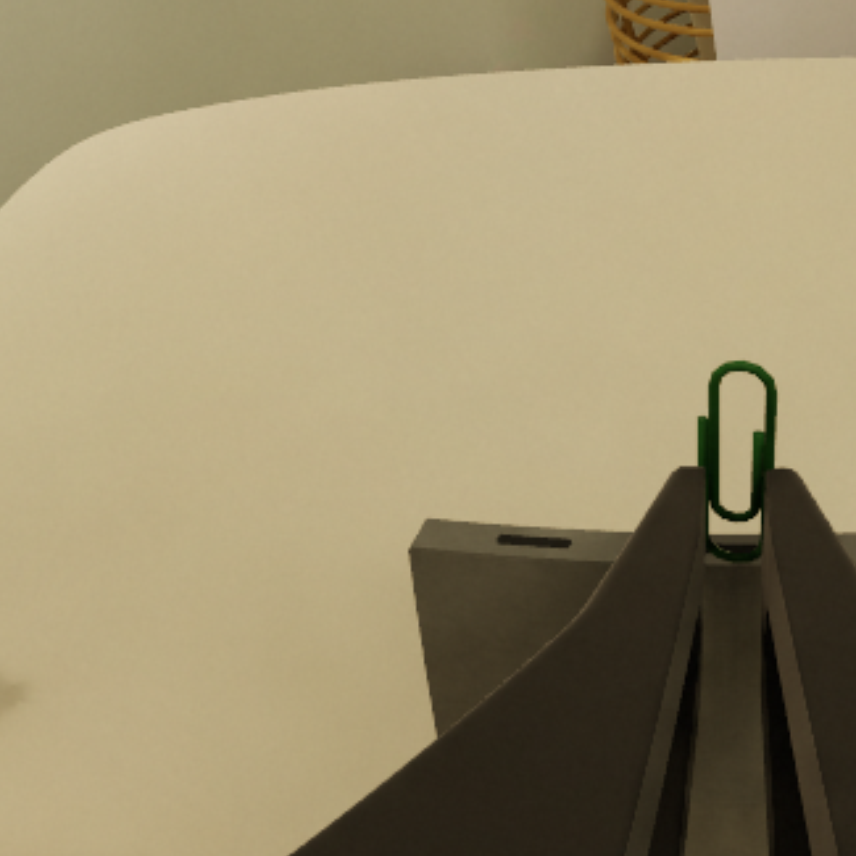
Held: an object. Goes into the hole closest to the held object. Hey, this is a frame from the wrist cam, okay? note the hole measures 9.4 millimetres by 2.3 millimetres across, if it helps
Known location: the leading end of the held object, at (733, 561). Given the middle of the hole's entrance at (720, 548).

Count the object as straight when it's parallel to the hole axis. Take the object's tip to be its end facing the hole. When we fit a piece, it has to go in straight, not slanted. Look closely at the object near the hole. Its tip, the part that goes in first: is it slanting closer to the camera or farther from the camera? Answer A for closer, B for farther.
B
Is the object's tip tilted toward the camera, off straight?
No.
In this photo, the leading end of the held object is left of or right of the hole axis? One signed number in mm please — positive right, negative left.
2
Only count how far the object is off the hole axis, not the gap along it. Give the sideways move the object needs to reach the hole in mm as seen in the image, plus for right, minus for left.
-2 mm
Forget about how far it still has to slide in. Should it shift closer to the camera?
No
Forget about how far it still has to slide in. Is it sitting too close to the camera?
Yes
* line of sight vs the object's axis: 42 deg
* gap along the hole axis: 2 mm
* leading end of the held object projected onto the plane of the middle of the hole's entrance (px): (733, 578)
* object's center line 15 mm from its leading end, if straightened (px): (735, 447)
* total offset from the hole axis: 7 mm
